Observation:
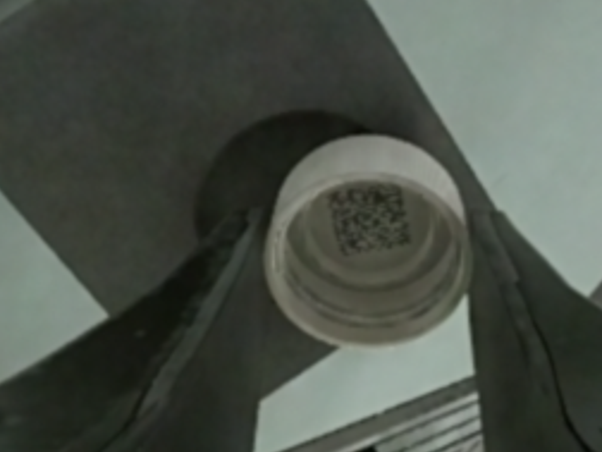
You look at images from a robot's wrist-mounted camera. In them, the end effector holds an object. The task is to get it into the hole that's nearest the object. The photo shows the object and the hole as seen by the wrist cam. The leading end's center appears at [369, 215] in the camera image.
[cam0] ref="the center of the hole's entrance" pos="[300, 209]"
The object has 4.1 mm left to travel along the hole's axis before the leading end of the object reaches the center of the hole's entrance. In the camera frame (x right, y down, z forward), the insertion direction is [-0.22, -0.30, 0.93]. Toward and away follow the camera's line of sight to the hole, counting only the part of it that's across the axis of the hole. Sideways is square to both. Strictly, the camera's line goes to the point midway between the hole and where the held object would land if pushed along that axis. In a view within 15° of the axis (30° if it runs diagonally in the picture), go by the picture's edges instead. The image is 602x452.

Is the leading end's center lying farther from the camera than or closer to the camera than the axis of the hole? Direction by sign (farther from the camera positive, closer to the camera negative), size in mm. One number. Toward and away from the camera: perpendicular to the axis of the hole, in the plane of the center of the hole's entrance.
4.2
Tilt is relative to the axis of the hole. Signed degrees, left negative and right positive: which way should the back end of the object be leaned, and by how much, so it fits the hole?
+15°
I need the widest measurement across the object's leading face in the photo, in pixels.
184
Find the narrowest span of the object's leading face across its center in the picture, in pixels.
160
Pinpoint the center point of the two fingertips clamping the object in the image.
[367, 206]
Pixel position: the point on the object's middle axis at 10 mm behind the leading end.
[368, 249]
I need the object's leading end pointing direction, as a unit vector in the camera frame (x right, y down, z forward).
[0.03, -0.38, 0.93]
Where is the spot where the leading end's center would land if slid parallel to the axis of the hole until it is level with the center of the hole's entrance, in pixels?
[363, 204]
